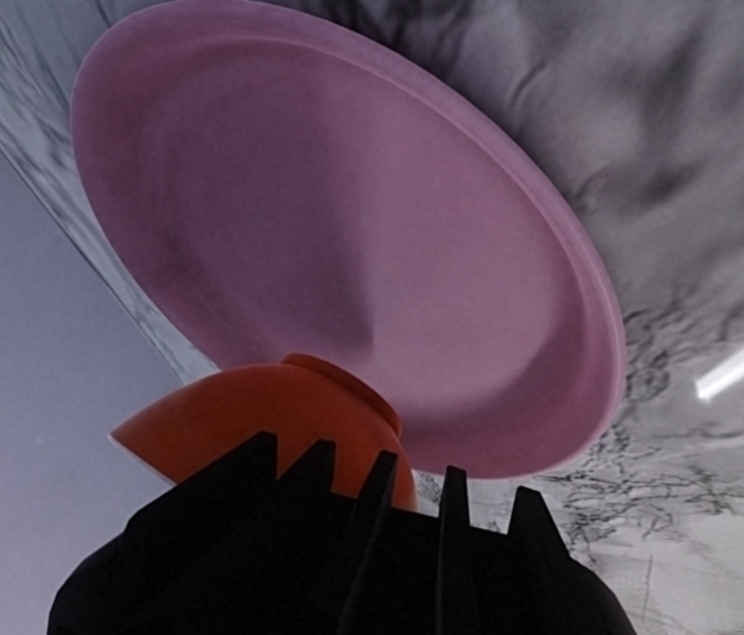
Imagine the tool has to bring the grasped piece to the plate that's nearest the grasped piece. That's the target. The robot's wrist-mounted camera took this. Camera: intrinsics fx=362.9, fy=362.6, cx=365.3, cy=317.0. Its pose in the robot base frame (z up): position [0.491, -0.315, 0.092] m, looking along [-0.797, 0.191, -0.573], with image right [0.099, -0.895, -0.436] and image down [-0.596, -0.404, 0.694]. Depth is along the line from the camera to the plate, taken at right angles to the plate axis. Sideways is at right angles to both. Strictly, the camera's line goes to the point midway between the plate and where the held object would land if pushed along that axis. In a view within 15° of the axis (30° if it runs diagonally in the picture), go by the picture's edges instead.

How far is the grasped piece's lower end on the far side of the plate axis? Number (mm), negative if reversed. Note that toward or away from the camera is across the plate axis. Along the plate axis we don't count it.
22.6
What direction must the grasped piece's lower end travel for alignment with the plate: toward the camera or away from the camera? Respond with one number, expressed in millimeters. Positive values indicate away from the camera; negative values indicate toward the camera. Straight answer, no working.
-22.6
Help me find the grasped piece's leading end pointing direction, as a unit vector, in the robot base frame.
[0.05, -0.03, -1.00]
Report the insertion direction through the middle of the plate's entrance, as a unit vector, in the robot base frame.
[0.00, 0.00, -1.00]
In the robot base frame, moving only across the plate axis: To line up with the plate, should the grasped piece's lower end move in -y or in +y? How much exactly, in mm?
+y, 17.3 mm
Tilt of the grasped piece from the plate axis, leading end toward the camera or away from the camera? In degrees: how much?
Toward, 3°
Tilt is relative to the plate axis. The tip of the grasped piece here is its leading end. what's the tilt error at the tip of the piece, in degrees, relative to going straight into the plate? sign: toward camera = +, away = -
+3°
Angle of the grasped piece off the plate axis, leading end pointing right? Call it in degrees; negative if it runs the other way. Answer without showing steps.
1
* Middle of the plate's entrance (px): (307, 340)
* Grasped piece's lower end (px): (339, 398)
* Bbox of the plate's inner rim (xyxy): [77, 26, 610, 478]
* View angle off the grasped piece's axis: 71°
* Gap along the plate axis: 3.6 mm
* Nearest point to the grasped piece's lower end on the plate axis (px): (302, 347)
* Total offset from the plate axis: 32.8 mm
